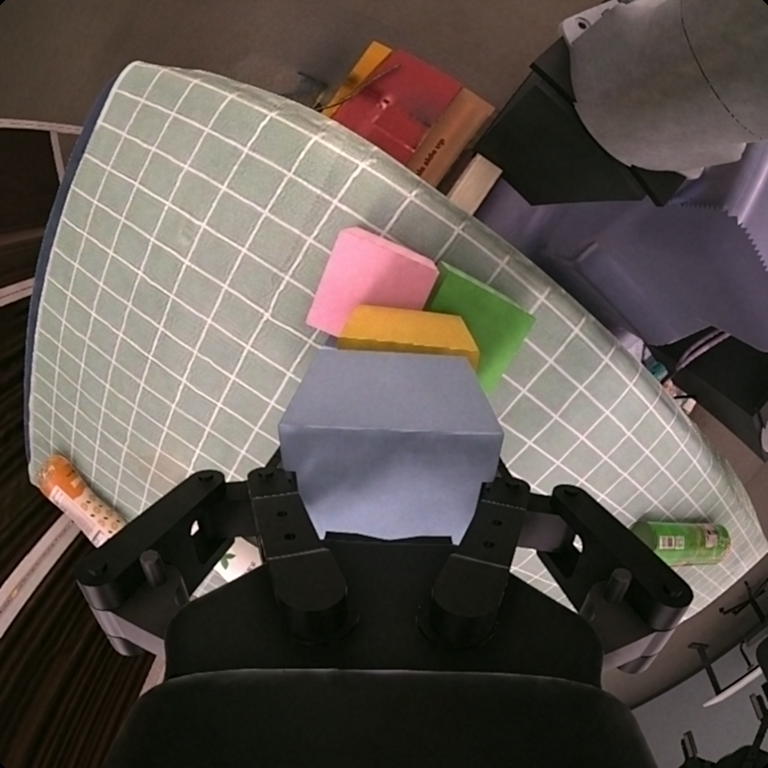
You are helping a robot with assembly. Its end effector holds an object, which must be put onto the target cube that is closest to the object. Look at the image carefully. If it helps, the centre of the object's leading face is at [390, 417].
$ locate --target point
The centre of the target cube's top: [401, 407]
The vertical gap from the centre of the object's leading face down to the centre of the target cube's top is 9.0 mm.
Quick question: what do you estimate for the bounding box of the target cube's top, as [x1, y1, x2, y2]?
[332, 336, 480, 467]
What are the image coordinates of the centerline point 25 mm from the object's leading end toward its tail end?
[389, 444]
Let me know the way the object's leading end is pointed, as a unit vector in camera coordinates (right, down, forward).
[0.03, -0.41, 0.91]
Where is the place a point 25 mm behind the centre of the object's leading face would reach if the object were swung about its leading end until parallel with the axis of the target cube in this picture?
[387, 445]
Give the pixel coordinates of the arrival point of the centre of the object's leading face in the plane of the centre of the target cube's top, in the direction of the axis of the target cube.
[390, 408]
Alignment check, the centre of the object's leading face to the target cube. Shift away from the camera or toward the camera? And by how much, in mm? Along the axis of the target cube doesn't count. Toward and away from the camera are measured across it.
toward, 0.8 mm
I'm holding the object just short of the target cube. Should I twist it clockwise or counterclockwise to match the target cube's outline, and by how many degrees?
Clockwise, 3 degrees.
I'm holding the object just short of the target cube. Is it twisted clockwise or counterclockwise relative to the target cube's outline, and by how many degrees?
Counterclockwise, 3 degrees.
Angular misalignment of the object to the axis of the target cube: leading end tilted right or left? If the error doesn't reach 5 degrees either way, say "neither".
neither
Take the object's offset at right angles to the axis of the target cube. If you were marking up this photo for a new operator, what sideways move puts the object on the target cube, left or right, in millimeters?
Right, 5.4 mm
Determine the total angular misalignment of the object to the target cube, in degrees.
1 degree
